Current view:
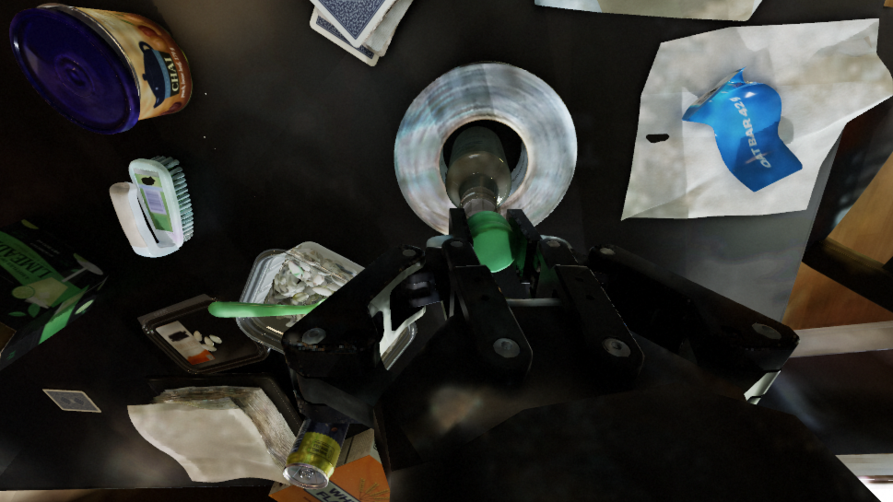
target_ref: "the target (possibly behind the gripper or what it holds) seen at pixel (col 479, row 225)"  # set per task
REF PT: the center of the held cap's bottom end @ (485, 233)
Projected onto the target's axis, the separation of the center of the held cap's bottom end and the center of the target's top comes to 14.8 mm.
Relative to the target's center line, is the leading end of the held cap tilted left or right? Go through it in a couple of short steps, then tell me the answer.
Leading end at (485, 233)
10 mm back along its center line: (488, 242)
If it were straight, that would be at (485, 243)
The difference has a component of 3.0 px right
At about 2.09 px/mm, that's 3.0 / 2.09 = 1.4 mm
Its back end leans asin(1.4 / 10) = 8° that way, so its leading end points left
So: Left

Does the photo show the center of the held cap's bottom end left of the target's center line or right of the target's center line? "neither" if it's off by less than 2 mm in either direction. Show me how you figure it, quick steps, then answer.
Leading end at (485, 233), target at (479, 225)
Gap along the axis ≈ 14.8 mm
Pushed straight on, it lands at (484, 220)
Its miss has a component of 5.0 px right
Scale that way ≈ 1.83 px/mm
Offset = 5.0 / 1.83 = 2.7 mm
So: Right

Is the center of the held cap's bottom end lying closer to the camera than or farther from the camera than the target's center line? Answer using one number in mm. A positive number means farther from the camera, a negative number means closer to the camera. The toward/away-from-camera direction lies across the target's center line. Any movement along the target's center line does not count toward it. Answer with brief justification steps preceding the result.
Leading end at (485, 233), target at (479, 225)
Gap along the axis ≈ 14.8 mm
Pushed straight on, it lands at (484, 220)
Its miss has a component of 5.3 px closer to the camera
Scale that way ≈ 1.62 px/mm
Offset = 5.3 / 1.62 = 3.3 mm
So: -3.3
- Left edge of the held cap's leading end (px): (460, 236)
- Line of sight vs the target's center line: 27°
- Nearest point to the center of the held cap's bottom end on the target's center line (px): (479, 239)
